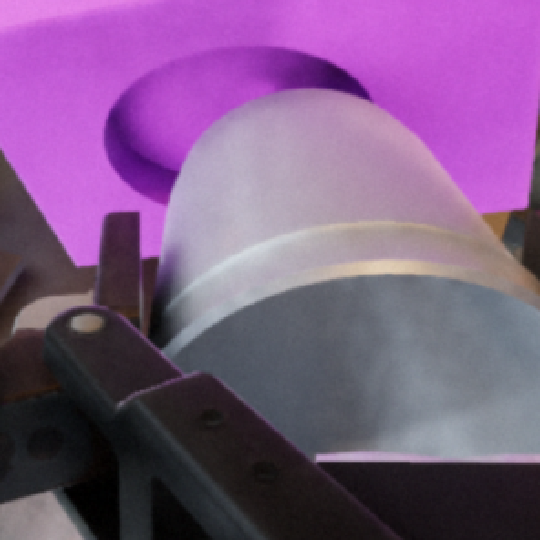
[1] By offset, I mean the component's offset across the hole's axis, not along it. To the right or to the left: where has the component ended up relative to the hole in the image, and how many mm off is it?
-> To the right, 12.5 mm
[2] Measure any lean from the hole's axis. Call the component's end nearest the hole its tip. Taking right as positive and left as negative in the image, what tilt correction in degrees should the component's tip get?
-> 3°
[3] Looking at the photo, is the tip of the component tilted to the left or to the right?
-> To the left.
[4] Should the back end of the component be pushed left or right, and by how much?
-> Left, 3°
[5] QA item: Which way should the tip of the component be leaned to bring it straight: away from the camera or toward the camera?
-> The tip should be leaned 19° toward the camera.
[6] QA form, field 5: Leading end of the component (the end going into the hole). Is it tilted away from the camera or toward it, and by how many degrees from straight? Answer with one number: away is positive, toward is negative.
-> 19°
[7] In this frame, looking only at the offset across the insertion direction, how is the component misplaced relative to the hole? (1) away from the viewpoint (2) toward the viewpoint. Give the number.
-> 1
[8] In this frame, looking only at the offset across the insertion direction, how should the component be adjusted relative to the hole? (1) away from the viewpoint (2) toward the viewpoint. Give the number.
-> 2
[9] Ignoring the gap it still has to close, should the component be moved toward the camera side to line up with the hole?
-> Yes
